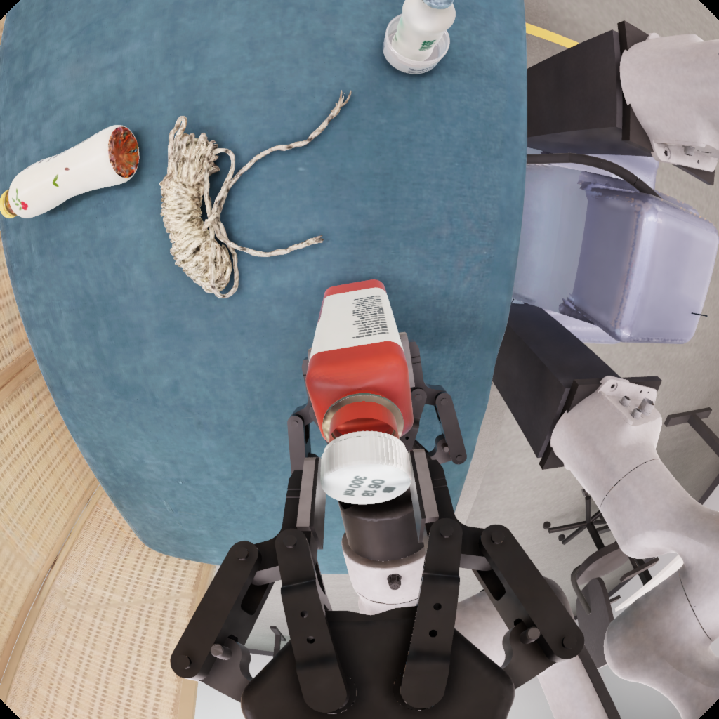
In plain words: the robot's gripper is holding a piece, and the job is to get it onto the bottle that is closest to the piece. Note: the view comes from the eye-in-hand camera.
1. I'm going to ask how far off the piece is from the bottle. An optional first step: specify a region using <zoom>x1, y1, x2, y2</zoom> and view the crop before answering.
<zoom>270, 350, 450, 530</zoom>
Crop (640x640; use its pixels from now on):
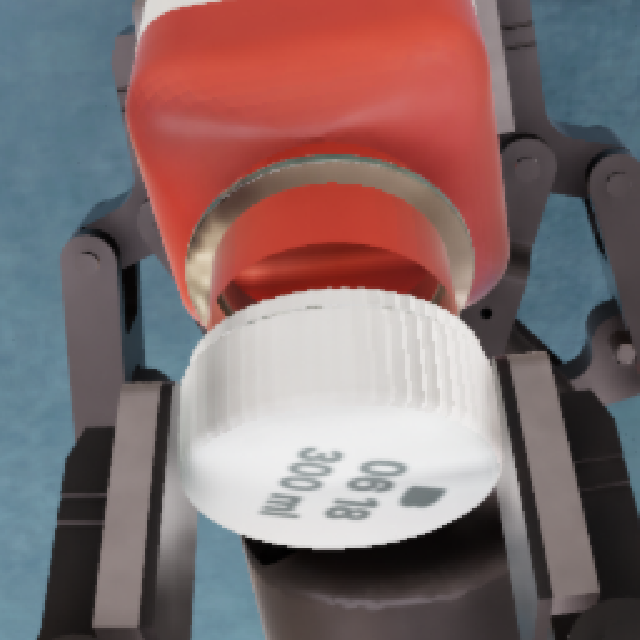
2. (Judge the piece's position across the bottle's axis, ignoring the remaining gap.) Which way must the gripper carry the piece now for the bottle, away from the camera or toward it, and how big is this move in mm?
Away from the camera, 2.1 mm.
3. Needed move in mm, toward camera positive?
-2.1 mm
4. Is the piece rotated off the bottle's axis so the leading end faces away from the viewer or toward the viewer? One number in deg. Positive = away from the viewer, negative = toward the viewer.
-12
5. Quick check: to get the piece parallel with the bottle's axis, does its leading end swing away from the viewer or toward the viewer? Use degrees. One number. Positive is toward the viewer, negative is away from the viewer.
-12
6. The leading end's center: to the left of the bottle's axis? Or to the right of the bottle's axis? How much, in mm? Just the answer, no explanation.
right, 0.2 mm
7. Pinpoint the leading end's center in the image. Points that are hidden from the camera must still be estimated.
[336, 372]
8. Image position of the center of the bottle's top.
[330, 277]
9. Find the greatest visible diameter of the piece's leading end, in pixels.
295 px
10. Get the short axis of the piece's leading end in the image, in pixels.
157 px
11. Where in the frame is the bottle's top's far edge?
[335, 379]
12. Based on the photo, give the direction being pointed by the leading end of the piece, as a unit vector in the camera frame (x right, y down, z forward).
[-0.04, -0.66, 0.75]
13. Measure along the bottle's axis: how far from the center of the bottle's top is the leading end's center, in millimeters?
21.8 mm
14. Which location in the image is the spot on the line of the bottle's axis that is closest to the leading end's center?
[335, 383]
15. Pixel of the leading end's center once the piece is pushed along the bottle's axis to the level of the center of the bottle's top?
[331, 267]
